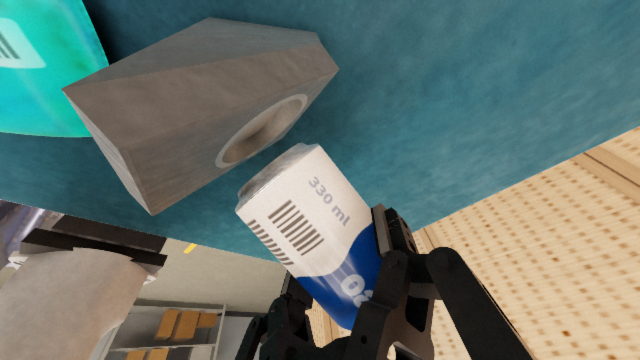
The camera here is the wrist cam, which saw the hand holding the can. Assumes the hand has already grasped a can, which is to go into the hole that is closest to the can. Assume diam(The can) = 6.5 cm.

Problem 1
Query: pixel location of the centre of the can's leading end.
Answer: (270, 167)
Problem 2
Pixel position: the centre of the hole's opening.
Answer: (264, 133)
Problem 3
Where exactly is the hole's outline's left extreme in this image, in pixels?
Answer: (225, 163)
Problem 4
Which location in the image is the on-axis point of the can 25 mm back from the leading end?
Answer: (296, 197)
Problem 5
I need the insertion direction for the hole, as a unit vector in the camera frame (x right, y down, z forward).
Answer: [-0.62, -0.77, -0.12]
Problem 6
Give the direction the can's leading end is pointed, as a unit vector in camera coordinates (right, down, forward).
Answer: [-0.63, -0.77, -0.12]
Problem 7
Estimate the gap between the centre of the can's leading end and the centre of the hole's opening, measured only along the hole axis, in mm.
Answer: 21.9
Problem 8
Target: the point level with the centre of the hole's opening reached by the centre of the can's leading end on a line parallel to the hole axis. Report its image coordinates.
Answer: (247, 139)
